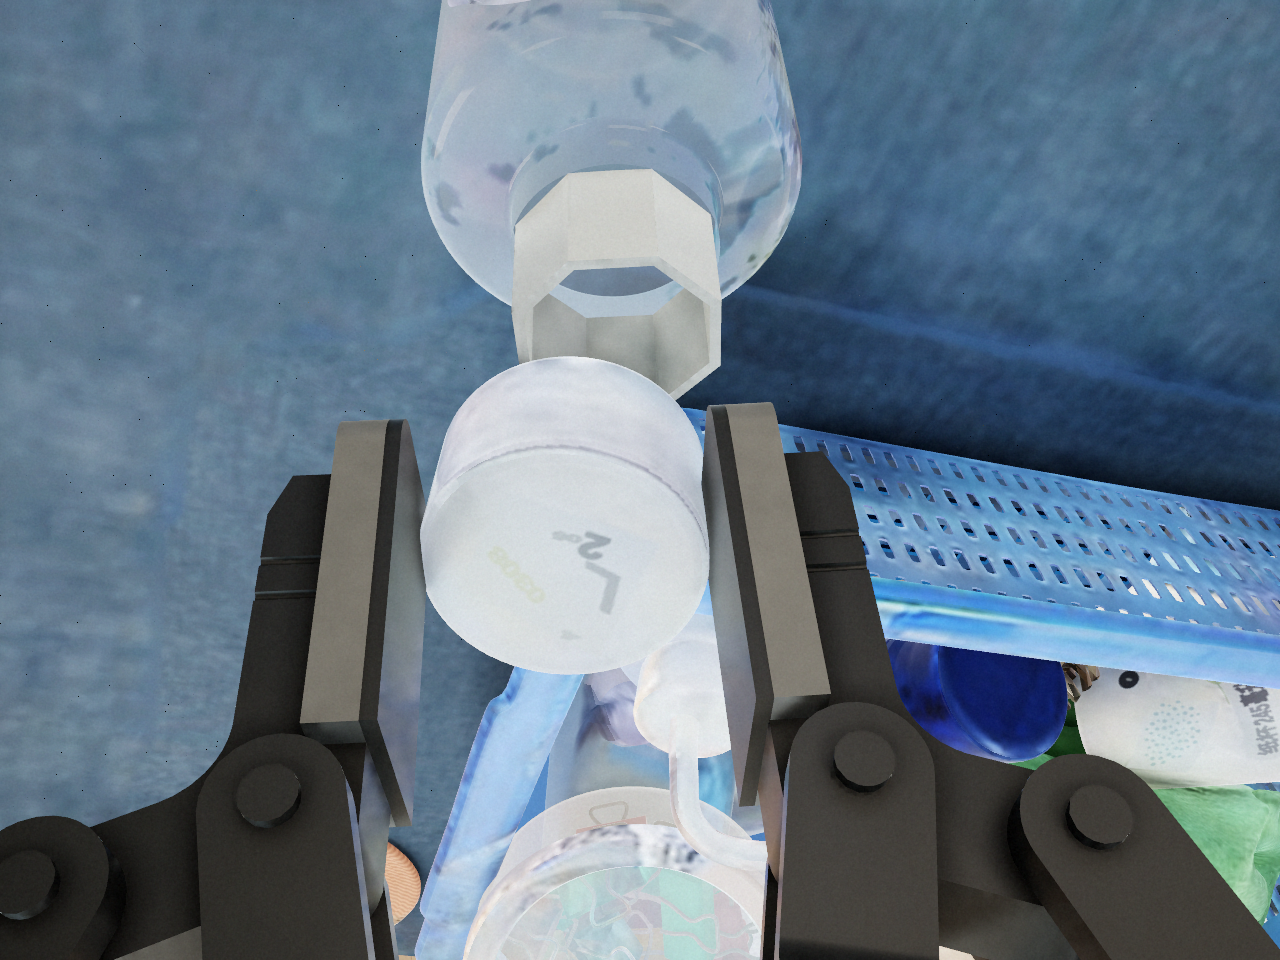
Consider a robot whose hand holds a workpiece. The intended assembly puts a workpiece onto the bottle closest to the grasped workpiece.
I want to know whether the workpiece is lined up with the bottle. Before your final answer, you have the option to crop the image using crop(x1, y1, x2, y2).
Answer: crop(270, 130, 830, 690)
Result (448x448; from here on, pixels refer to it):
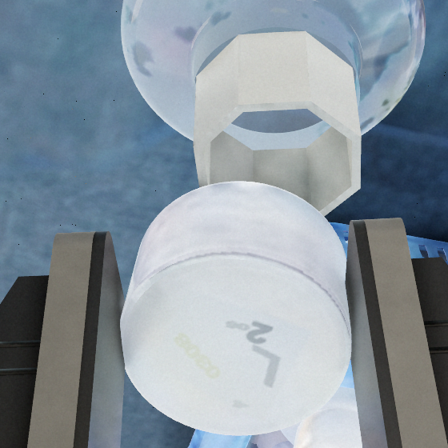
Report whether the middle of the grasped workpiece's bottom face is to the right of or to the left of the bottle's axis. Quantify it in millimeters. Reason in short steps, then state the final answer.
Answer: Leading end at [243, 269], bottle at [277, 168]
Gap along the axis ≈ 10.1 mm
Pushed straight on, it lands at [242, 224]
Its miss has a component of 36.5 px to the left
Scale that way ≈ 6.23 px/mm
Offset = 36.5 / 6.23 = 5.9 mm
Final answer: 5.9 mm left
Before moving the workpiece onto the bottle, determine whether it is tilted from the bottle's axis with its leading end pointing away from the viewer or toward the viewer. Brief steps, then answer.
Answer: Leading end at [243, 269]
20 mm back along its center line: [235, 347]
If it were straight, that would be at [244, 370]
The difference has a component of 20.6 px toward the viewer
At about 4.29 px/mm, that's 20.6 / 4.29 = 4.8 mm
Its rear end leans asin(4.8 / 20) = 14° that way, so its leading end points away from the viewer
Final answer: away
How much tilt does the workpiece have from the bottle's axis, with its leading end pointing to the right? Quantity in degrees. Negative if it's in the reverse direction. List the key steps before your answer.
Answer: Leading end at [243, 269]
20 mm back along its center line: [235, 347]
If it were straight, that would be at [244, 370]
The difference has a component of 7.9 px to the left
At about 6.99 px/mm, that's 7.9 / 6.99 = 1.1 mm
Its rear end leans asin(1.1 / 20) = 3° that way, so its leading end points to the right
Final answer: +3
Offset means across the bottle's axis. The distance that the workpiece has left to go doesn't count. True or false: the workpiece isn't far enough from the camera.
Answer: False
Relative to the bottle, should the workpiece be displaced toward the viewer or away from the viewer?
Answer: Toward the viewer
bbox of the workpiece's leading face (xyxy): [139, 177, 346, 351]
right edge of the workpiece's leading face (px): [347, 270]
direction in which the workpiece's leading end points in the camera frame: [0.01, -0.56, 0.83]
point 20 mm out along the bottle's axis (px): [282, 261]
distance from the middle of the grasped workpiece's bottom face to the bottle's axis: 13.4 mm
